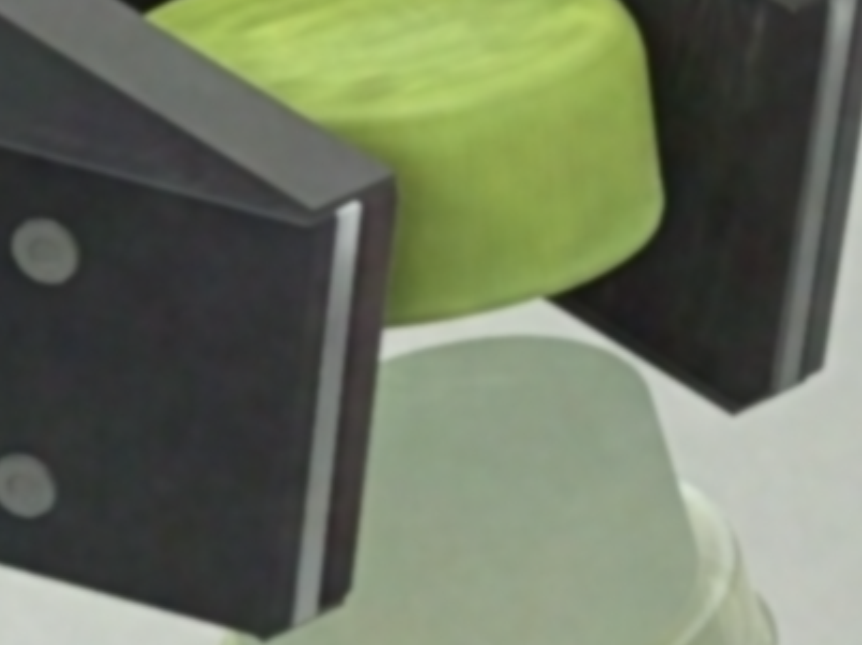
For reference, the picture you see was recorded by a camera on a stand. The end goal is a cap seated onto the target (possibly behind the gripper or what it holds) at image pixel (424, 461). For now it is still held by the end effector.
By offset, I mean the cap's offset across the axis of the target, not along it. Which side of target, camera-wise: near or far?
Far.
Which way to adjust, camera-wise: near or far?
Near.
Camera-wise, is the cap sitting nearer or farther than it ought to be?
farther
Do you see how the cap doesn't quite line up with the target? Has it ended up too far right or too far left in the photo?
It's ended up too far right.
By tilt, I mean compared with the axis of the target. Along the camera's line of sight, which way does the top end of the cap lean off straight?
Away from the camera
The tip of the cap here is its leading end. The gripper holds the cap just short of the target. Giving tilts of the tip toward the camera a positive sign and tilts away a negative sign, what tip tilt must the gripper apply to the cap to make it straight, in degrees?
-7.7°
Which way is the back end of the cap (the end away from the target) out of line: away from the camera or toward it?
Away from the camera
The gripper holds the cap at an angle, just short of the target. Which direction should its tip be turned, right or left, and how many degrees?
Right, 10.9 degrees
